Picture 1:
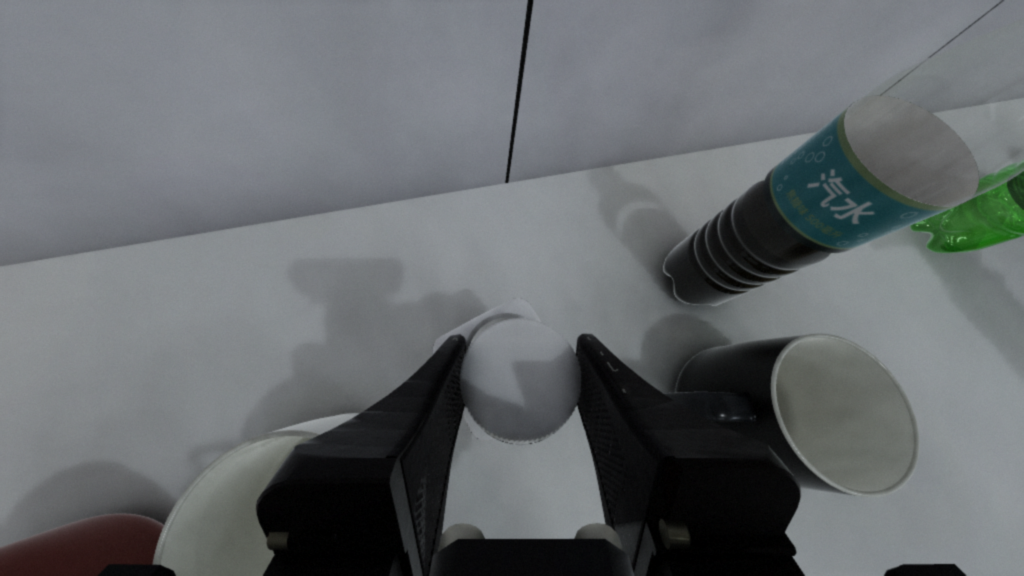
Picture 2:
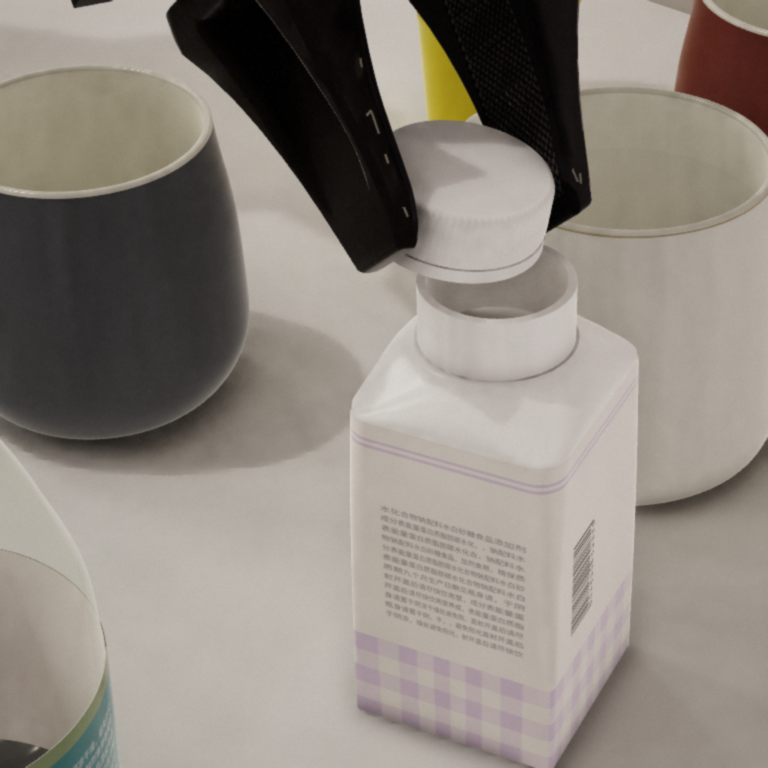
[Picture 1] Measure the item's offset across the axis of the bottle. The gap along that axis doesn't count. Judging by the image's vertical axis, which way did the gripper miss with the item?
Down
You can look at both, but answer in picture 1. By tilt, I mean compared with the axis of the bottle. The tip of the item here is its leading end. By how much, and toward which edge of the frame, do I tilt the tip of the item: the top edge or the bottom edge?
8° toward the top edge
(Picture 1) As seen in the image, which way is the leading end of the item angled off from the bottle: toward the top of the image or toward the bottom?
bottom
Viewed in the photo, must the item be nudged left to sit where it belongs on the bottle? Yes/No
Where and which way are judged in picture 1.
Yes
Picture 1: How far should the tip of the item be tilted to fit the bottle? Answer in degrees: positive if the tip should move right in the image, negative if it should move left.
-6°
